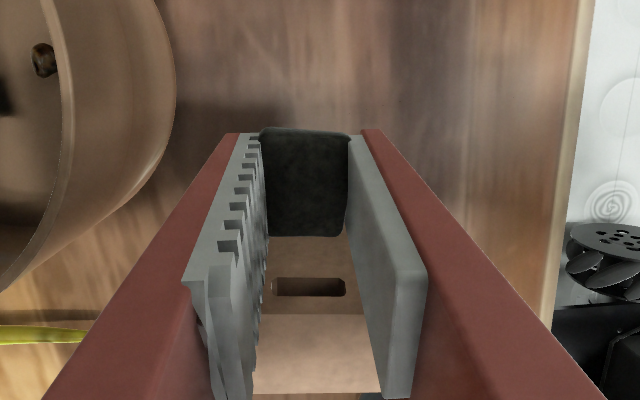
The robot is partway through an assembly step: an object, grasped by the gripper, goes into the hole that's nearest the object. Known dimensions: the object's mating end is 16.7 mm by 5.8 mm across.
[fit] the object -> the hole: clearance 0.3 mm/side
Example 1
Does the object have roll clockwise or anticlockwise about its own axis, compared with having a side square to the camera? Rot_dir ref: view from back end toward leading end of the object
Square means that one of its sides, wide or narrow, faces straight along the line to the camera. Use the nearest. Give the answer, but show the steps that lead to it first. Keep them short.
Across its leading end, its midline runs from (263, 233) to (341, 236)
Square to the camera, that would run from (263, 232) to (341, 236)
So it's rolled about 2° anticlockwise
So: Anticlockwise

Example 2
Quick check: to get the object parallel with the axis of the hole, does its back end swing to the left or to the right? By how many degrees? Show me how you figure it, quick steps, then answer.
Leading end at (302, 234)
20 mm back along its center line: (307, 138)
If it were straight, that would be at (306, 139)
The difference has a component of 1.4 px to the right
At about 5.7 px/mm, that's 1.4 / 5.7 = 0.2 mm
Its back end leans asin(0.2 / 20) = 1° that way, so its leading end points to the left
So: 1° left

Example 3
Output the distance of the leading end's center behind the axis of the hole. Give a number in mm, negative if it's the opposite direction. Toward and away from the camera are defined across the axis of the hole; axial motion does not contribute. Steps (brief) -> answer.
Leading end at (302, 234), hole at (308, 286)
Gap along the axis ≈ 17.2 mm
Pushed straight in, it lands at (300, 299)
Its miss has a component of 12.9 px toward the viewer
Scale that way ≈ 3.06 px/mm
Offset = 12.9 / 3.06 = 4.2 mm
So: -4.2

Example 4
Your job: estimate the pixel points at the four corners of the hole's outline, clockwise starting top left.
(271, 277), (344, 277), (347, 296), (270, 296)

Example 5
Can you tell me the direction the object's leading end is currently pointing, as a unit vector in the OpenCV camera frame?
[-0.07, 0.89, 0.46]

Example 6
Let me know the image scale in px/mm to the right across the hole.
4.3
